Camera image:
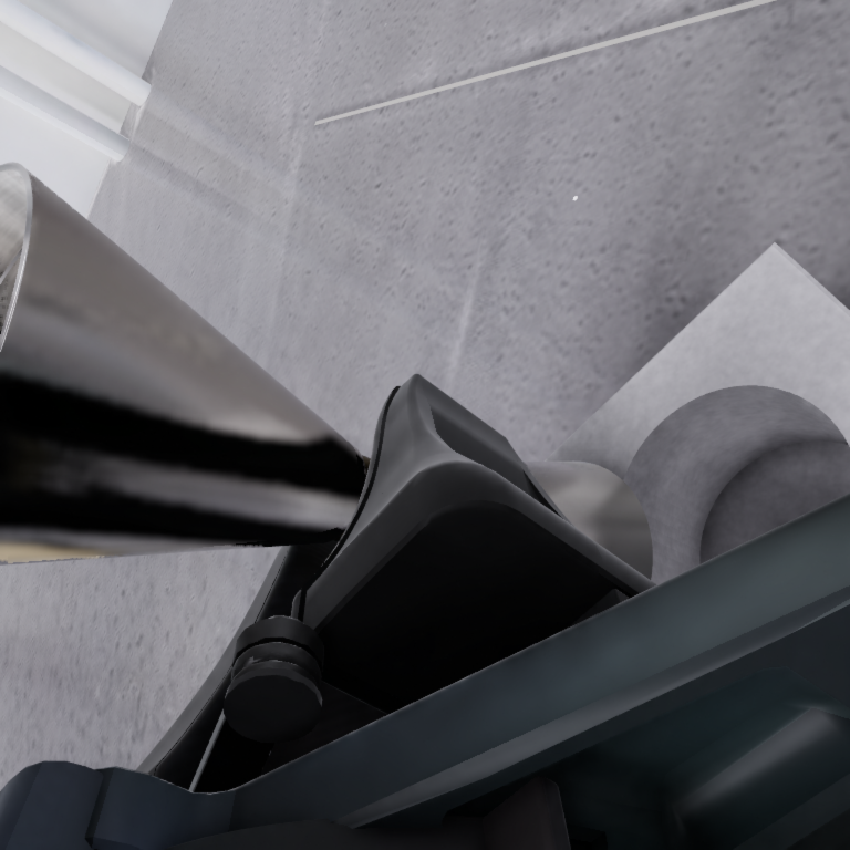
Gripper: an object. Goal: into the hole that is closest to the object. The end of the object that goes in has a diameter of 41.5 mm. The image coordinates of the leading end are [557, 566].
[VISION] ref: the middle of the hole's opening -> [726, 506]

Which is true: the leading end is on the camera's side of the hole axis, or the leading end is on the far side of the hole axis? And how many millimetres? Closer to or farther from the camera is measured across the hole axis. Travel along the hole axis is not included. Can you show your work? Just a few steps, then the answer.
Leading end at [557, 566], hole at [726, 506]
Gap along the axis ≈ 2.6 mm
Pushed straight in, it lands at [565, 569]
Its miss has a component of 121.9 px away from the camera
Scale that way ≈ 4.71 px/mm
Offset = 121.9 / 4.71 = 25.9 mm
Answer: 25.9 mm to the far side

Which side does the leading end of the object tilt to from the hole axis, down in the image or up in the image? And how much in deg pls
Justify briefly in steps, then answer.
Leading end at [557, 566]
50 mm back along its center line: [361, 501]
If it were straight, that would be at [364, 495]
The difference has a component of 6.9 px down in the image
At about 6.5 px/mm, that's 6.9 / 6.5 = 1.1 mm
Its tail end leans asin(1.1 / 50) = 1° that way, so its leading end points up in the image
Answer: 1° up

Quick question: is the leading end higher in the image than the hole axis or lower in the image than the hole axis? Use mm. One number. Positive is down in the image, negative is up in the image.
22.3
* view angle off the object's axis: 39°
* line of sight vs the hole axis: 31°
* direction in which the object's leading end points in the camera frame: [0.70, 0.30, 0.65]
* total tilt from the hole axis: 1°
